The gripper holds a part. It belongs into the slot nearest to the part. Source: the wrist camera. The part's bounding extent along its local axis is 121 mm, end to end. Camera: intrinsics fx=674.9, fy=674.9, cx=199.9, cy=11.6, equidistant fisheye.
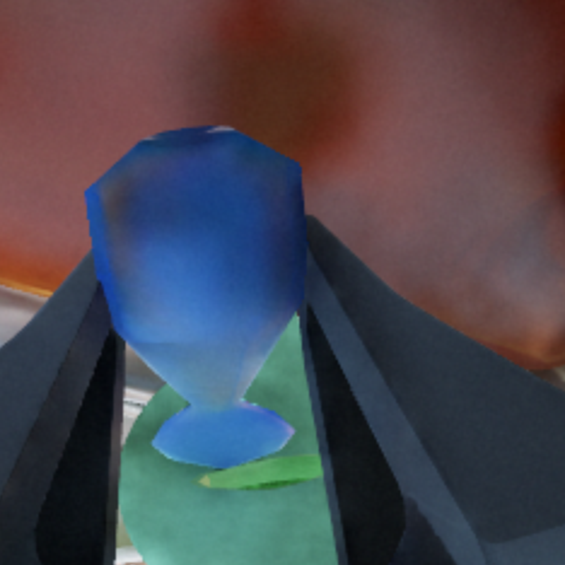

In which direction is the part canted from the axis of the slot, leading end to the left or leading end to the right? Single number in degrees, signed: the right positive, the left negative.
0
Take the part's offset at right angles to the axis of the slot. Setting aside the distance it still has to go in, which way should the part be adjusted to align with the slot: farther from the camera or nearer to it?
Nearer
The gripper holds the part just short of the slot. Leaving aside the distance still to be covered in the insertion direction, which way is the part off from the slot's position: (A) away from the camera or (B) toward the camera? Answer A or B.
A
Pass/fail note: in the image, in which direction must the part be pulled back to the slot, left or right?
Right
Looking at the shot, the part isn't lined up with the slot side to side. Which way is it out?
Left
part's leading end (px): (226, 462)
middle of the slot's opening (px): (273, 473)
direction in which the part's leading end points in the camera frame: [0.06, 0.82, 0.57]
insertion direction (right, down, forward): [0.07, 0.82, 0.57]
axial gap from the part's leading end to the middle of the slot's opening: 1.4 mm
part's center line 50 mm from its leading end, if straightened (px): (216, 391)
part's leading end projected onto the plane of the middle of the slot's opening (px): (226, 464)
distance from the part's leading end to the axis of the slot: 12.2 mm
